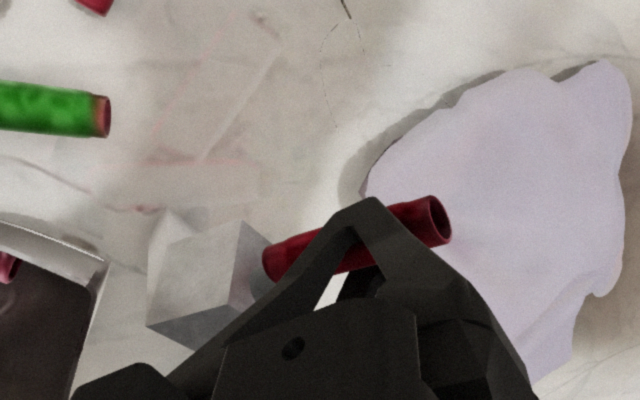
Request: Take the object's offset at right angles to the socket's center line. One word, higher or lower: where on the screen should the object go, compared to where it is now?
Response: lower

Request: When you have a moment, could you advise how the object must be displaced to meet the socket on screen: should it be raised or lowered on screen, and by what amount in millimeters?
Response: Lowered, 6.6 mm

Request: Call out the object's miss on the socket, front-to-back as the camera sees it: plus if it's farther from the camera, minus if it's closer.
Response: +1.6 mm

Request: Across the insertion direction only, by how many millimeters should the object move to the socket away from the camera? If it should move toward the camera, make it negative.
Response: -1.6 mm

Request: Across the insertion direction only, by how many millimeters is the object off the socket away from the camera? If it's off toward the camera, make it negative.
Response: +1.6 mm

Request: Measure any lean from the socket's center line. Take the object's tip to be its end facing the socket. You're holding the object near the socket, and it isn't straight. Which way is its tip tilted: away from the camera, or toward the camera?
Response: away

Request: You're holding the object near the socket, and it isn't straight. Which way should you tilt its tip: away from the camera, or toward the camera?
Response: toward

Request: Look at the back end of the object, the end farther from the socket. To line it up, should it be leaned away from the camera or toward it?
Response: Away
